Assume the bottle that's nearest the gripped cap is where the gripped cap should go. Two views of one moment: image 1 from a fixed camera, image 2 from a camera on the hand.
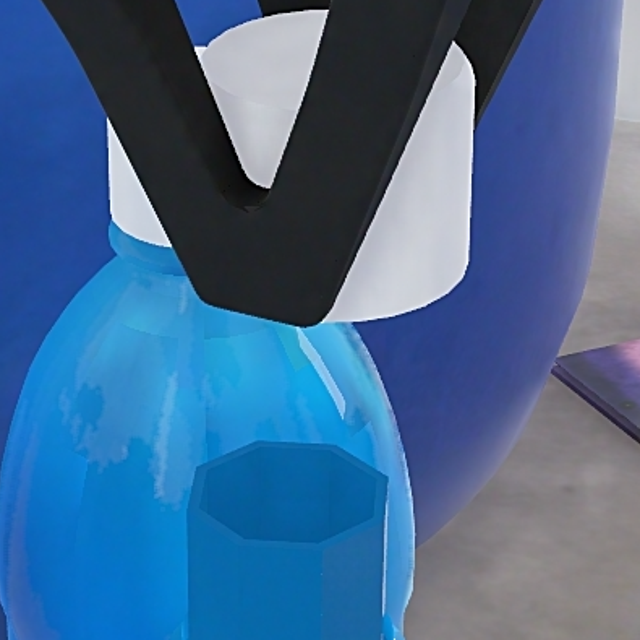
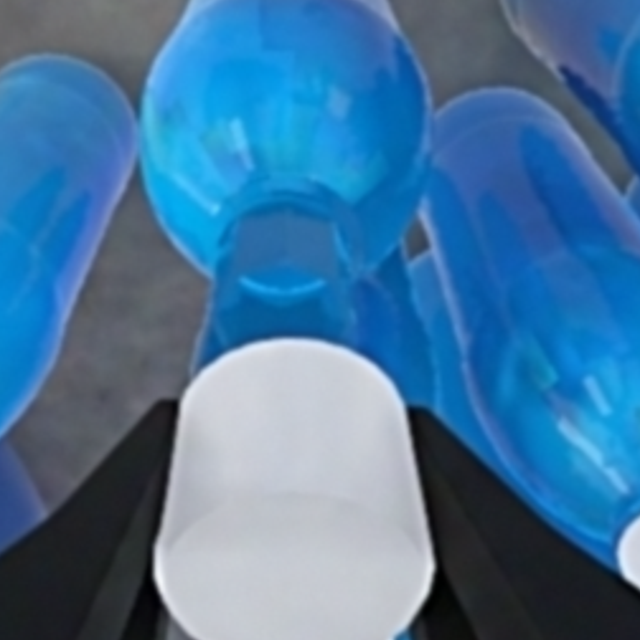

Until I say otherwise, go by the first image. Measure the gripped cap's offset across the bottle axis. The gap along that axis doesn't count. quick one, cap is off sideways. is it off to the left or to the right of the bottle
to the right
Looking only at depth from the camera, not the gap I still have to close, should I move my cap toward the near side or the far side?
Toward the far side.
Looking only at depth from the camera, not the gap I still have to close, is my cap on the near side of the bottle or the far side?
It's on the near side.
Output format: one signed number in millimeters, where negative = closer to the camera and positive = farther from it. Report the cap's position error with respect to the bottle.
-3.8
